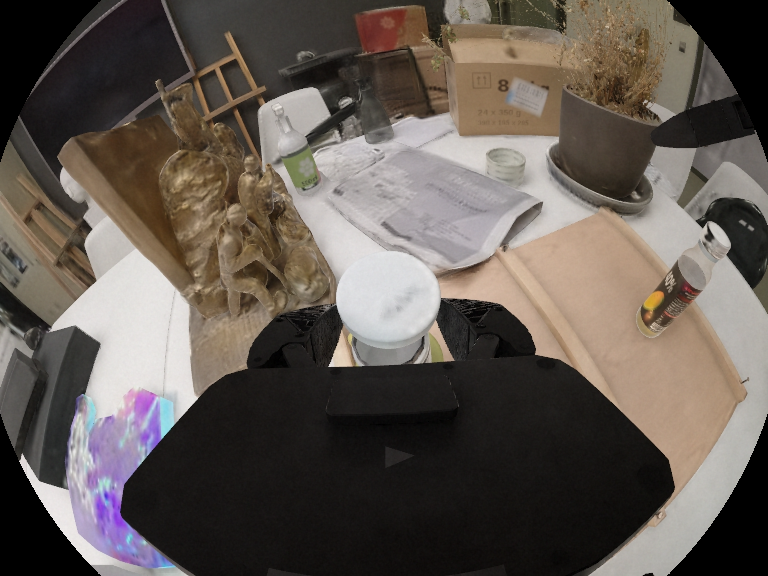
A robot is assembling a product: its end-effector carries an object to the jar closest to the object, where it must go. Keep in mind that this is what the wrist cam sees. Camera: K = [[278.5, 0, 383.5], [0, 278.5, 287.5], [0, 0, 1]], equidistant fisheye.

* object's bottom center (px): x=388, y=300
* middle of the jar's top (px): x=387, y=335
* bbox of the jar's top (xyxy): [351, 304, 424, 370]
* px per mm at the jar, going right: 1.4
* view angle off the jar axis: 28.0°
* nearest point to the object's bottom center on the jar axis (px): x=375, y=306
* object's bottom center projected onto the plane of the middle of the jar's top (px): x=398, y=330
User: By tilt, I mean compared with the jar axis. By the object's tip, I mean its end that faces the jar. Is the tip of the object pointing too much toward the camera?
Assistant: No
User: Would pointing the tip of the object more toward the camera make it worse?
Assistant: No
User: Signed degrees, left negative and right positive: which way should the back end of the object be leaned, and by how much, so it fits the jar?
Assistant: -6.8°
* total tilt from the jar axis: 10.1°
